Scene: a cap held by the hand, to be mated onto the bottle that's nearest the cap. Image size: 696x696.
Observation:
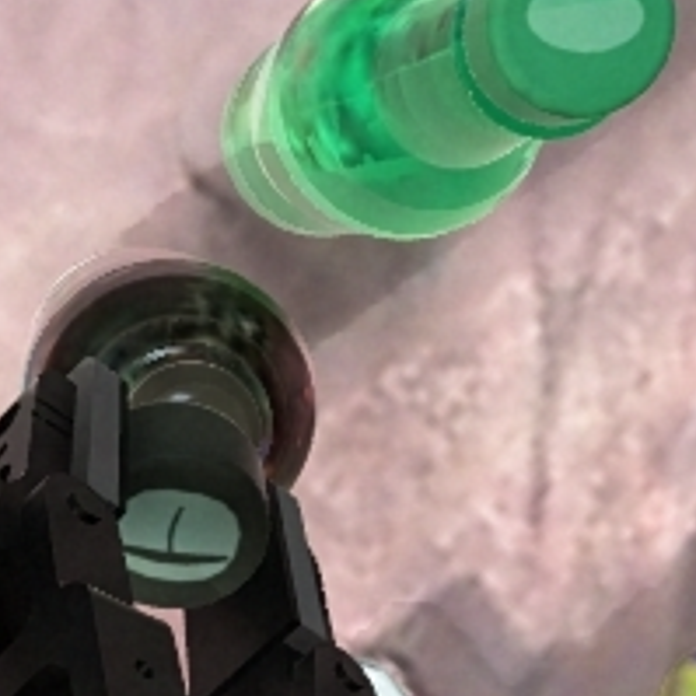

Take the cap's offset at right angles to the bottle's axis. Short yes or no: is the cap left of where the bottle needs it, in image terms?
Yes
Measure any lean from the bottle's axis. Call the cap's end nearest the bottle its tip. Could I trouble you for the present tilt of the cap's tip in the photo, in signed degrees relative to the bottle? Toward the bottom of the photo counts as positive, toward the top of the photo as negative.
-27°
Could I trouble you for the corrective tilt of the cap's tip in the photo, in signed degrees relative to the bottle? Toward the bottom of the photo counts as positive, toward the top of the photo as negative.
+27°
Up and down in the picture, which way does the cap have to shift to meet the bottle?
Up
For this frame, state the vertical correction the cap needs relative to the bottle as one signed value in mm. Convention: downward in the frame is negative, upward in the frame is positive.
+2.1 mm
